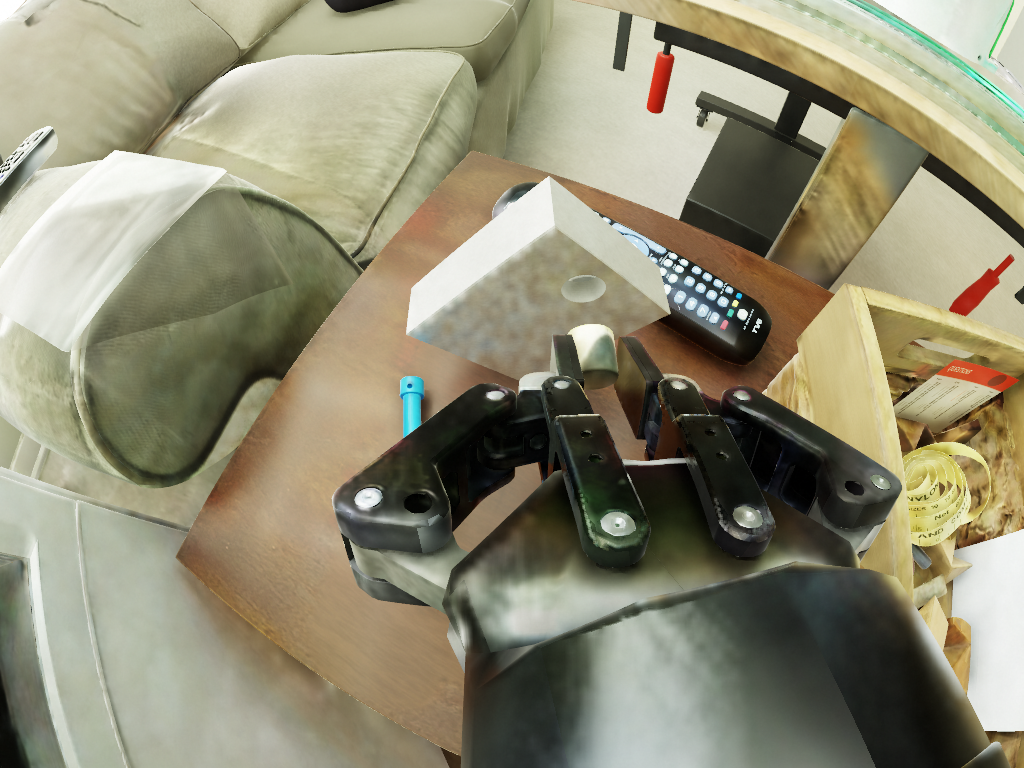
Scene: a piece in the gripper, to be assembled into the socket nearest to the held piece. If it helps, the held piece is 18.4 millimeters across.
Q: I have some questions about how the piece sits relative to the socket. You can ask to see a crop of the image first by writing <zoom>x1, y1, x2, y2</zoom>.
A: <zoom>480, 190, 690, 400</zoom>
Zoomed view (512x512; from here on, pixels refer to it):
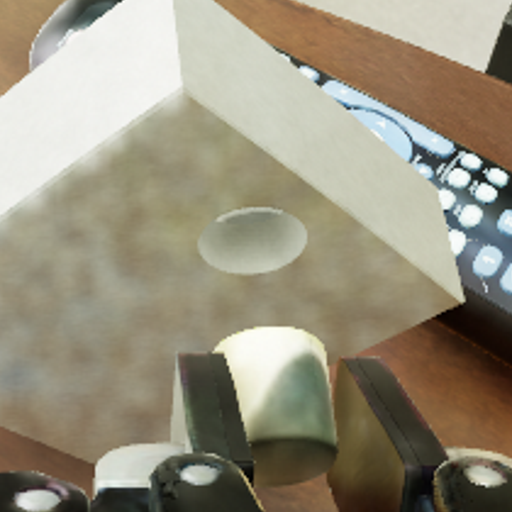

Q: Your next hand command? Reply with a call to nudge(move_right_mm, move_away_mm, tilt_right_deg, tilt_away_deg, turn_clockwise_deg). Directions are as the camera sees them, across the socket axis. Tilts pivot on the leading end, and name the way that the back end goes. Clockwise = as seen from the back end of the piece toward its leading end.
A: nudge(0.0, 6.7, 0, -1, 0)
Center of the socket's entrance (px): (252, 242)
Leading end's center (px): (266, 353)
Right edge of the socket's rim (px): (307, 235)
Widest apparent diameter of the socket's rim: 110 px
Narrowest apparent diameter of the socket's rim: 66 px
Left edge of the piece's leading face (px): (209, 359)
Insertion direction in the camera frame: [-0.02, -0.90, 0.44]
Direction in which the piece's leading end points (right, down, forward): [-0.02, -0.91, 0.42]
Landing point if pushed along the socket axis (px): (250, 218)
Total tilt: 1 degree
